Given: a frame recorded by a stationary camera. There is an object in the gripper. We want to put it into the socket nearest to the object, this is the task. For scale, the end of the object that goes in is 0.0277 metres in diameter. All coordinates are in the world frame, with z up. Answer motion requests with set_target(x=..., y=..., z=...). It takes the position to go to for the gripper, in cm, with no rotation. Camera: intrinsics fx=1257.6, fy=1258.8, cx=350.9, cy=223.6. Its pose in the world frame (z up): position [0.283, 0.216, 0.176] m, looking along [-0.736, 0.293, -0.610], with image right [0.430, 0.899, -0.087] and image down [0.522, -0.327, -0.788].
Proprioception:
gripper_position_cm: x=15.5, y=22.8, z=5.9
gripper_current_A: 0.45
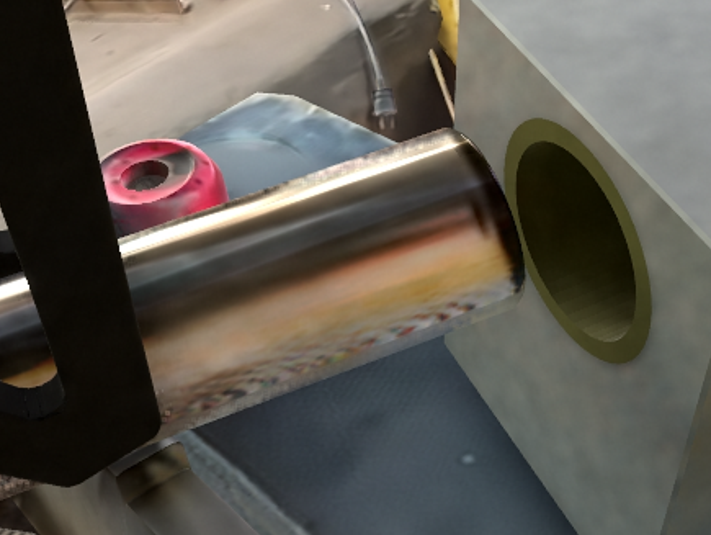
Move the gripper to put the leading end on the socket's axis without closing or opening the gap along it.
set_target(x=16.3, y=22.8, z=5.5)
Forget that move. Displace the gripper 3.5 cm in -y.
set_target(x=15.5, y=19.3, z=5.9)
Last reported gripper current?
0.45 A
